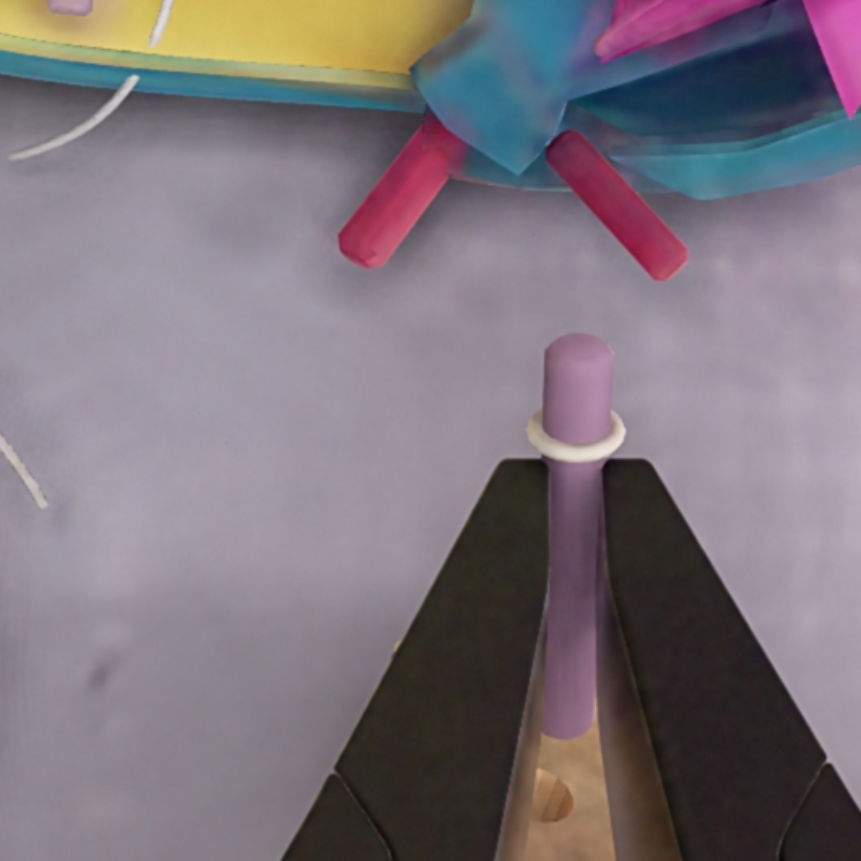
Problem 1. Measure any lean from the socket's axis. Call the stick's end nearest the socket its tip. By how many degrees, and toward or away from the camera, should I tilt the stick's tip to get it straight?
12 degrees, toward the camera.
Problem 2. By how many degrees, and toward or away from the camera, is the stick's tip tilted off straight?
12 degrees, away from the camera.
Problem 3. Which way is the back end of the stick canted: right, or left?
It's canted left.
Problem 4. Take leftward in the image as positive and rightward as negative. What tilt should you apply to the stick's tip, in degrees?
14°
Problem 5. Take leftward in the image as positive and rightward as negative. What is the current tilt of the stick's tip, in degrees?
-14°
